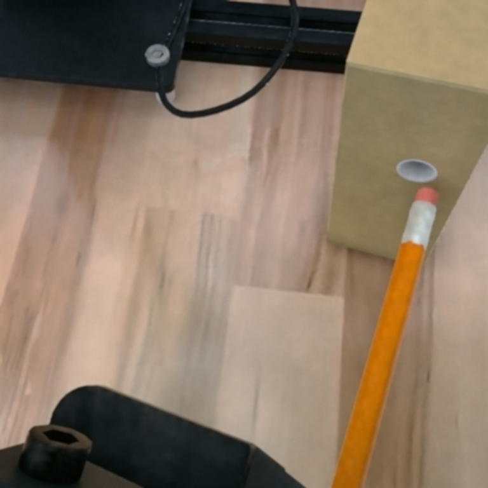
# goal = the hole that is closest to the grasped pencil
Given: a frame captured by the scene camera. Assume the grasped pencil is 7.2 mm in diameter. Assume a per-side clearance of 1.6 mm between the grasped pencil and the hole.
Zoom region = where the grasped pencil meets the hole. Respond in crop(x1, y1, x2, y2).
crop(328, 120, 488, 280)
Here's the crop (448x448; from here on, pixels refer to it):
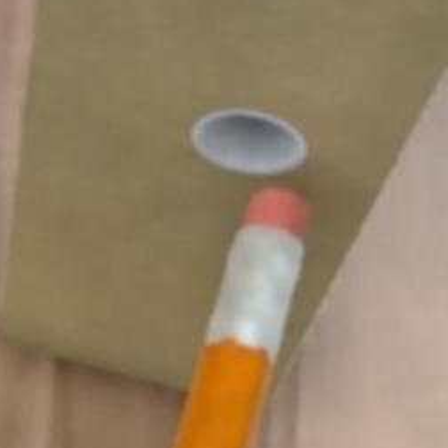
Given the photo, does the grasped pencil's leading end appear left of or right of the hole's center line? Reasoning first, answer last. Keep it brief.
Leading end at x=280, y=201, hole at x=248, y=143
Gap along the axis ≈ 3.5 mm
Pushed straight in, it lands at x=287, y=173
Its miss has a component of 45.1 px right
Scale that way ≈ 9.83 px/mm
Offset = 45.1 / 9.83 = 4.6 mm
Answer: Right
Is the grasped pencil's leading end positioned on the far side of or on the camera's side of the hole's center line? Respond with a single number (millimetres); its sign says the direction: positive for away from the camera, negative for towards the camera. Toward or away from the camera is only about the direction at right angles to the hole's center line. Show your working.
Leading end at x=280, y=201, hole at x=248, y=143
Gap along the axis ≈ 3.5 mm
Pushed straight in, it lands at x=287, y=173
Its miss has a component of 21.8 px away from the camera
Scale that way ≈ 5.14 px/mm
Offset = 21.8 / 5.14 = 4.2 mm
Answer: 4.2
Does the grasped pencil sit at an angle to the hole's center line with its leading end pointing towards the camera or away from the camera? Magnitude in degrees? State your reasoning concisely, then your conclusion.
If it were straight, the grasped pencil would be seen about 59° from end-on
It's seen about 57° from end-on
Its rear end leans 59 - 57 = 2° towards the camera, so its leading end points away from the camera
Answer: Away, 2 deg
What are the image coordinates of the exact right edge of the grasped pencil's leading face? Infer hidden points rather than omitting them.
x=310, y=208
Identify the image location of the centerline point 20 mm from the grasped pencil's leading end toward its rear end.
x=236, y=363
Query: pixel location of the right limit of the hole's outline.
x=300, y=153
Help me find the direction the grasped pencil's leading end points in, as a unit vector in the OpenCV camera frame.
[0.35, -0.85, 0.39]
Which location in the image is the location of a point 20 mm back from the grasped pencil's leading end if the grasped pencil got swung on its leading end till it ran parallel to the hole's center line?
x=241, y=368
